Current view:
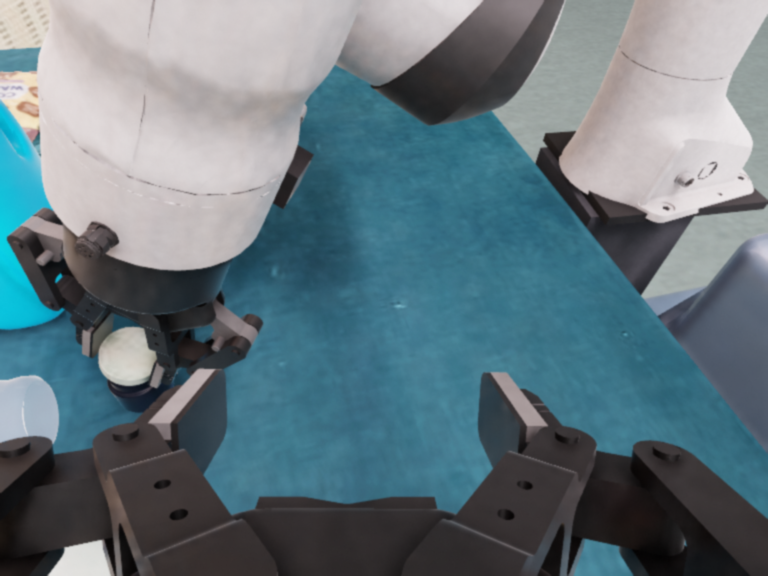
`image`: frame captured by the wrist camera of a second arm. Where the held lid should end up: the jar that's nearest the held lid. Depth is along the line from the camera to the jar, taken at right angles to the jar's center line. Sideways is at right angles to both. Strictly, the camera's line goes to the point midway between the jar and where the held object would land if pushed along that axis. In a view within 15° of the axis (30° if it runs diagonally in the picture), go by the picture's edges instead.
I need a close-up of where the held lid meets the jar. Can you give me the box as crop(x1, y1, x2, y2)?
crop(90, 320, 190, 420)
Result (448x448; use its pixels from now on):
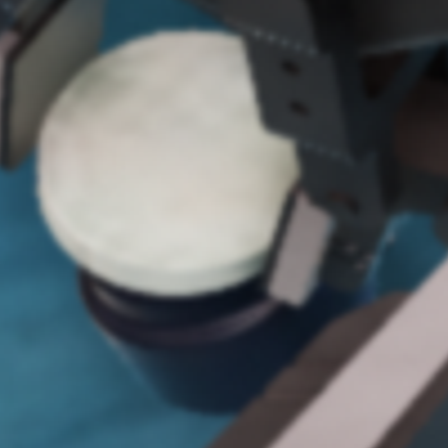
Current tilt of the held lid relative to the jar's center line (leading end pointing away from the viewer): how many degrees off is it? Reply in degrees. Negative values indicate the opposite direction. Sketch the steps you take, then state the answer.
Leading end at [186, 173]
10 mm back along its center line: [189, 147]
If it were straight, that would be at [164, 136]
The difference has a component of 17.6 px toward the viewer
At about 5.01 px/mm, that's 17.6 / 5.01 = 3.5 mm
Its top leans asin(3.5 / 10) = 20° that way, so its leading end points away from the viewer
So: 20
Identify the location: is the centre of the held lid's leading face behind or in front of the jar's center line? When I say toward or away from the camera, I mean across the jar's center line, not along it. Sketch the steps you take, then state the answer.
Leading end at [186, 173], jar at [188, 203]
Gap along the axis ≈ 9.8 mm
Pushed straight on, it lands at [207, 207]
Its miss has a component of 12.4 px toward the viewer
Scale that way ≈ 4.89 px/mm
Offset = 12.4 / 4.89 = 2.5 mm
So: In front
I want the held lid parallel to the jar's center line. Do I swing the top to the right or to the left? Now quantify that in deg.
13° left
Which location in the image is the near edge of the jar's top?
[233, 276]
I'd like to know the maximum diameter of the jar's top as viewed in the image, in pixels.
242
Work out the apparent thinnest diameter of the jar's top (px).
166
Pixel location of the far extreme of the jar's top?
[145, 133]
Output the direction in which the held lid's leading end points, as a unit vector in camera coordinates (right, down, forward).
[-0.44, 0.50, 0.74]
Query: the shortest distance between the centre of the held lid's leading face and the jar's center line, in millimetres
3.2
